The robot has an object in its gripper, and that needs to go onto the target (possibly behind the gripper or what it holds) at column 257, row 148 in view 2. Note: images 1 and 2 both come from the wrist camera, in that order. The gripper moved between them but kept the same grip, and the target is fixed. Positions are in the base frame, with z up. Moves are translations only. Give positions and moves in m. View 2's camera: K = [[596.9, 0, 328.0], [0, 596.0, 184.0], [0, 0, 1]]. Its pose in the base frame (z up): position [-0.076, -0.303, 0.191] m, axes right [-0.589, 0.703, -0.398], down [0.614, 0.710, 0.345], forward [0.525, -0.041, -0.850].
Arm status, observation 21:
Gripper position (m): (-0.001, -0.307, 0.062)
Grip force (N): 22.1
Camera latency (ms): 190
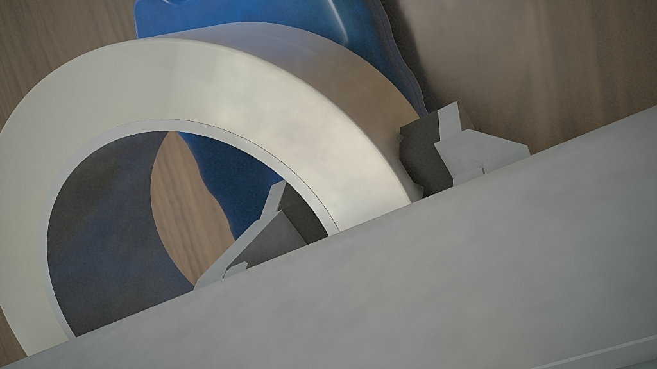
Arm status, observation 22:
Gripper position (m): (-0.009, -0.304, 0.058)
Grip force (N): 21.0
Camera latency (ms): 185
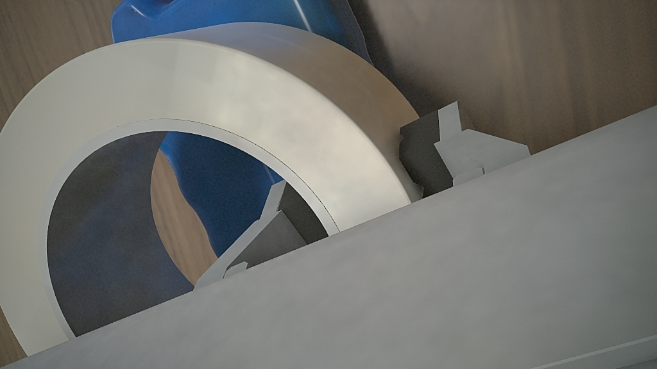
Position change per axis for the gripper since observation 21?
(-0.008, 0.003, -0.004)
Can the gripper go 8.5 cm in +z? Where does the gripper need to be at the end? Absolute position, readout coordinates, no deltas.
(-0.009, -0.304, 0.143)
